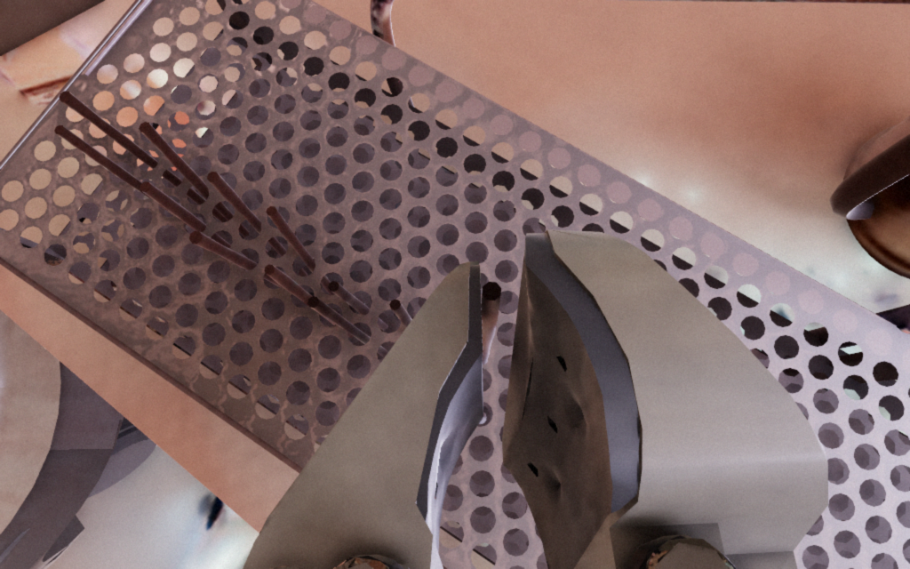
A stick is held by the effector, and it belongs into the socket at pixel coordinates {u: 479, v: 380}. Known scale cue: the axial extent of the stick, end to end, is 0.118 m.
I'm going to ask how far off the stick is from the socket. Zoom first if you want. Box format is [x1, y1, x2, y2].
[440, 320, 540, 420]
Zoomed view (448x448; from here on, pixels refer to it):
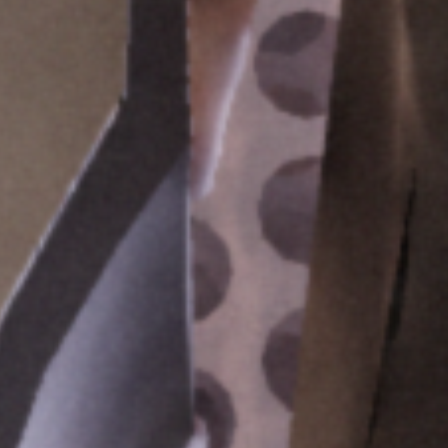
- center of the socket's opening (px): (177, 270)
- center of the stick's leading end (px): (191, 178)
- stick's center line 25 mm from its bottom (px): (195, 147)
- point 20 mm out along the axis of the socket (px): (178, 248)
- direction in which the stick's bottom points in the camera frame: [0.03, 0.20, 0.98]
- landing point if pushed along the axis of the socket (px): (190, 185)
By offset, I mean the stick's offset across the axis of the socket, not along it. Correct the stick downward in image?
Yes
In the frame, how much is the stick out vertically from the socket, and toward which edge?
6 mm, toward the top edge
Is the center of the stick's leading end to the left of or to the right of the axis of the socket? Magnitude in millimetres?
1 mm right
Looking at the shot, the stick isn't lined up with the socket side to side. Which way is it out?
Right
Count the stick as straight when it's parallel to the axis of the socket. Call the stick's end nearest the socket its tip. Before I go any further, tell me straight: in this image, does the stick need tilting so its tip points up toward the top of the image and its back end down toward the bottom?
No
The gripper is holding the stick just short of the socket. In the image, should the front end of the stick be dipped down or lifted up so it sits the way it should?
down
